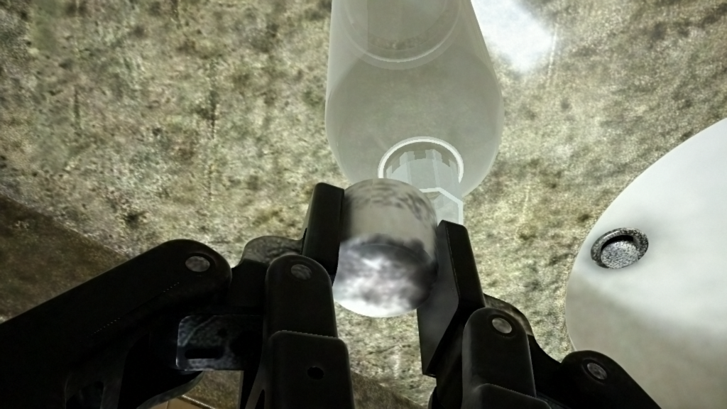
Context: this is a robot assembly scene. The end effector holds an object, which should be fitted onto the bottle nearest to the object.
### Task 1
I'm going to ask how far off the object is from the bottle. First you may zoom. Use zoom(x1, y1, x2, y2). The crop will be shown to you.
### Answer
zoom(270, 60, 550, 340)
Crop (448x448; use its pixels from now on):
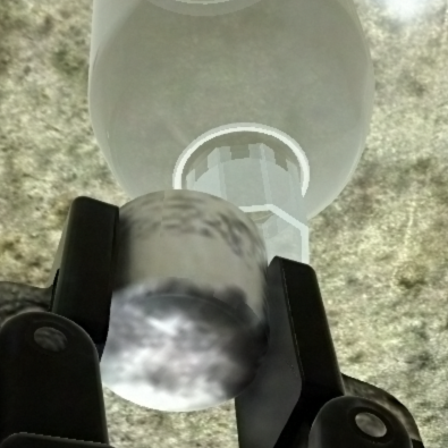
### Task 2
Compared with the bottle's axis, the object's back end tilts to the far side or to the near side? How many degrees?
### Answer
2.5° to the near side
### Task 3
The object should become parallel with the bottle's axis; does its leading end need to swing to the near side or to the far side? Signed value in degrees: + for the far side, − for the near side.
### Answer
-2.5
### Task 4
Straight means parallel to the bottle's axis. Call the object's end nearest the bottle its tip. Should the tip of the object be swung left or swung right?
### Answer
It should be swung left.
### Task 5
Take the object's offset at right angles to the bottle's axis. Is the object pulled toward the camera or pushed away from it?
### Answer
pulled
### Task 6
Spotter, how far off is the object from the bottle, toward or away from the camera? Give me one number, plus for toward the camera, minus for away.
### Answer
+14.1 mm
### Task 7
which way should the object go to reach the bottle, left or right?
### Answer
right
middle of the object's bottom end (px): [181, 259]
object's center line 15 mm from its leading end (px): [176, 321]
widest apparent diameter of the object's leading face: 172 px
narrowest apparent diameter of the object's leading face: 133 px
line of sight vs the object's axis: 39.6°
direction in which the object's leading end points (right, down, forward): [0.07, -0.61, 0.79]
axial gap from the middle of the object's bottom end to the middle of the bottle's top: 16.4 mm
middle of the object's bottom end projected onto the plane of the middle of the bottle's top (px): [177, 198]
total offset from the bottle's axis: 18.7 mm
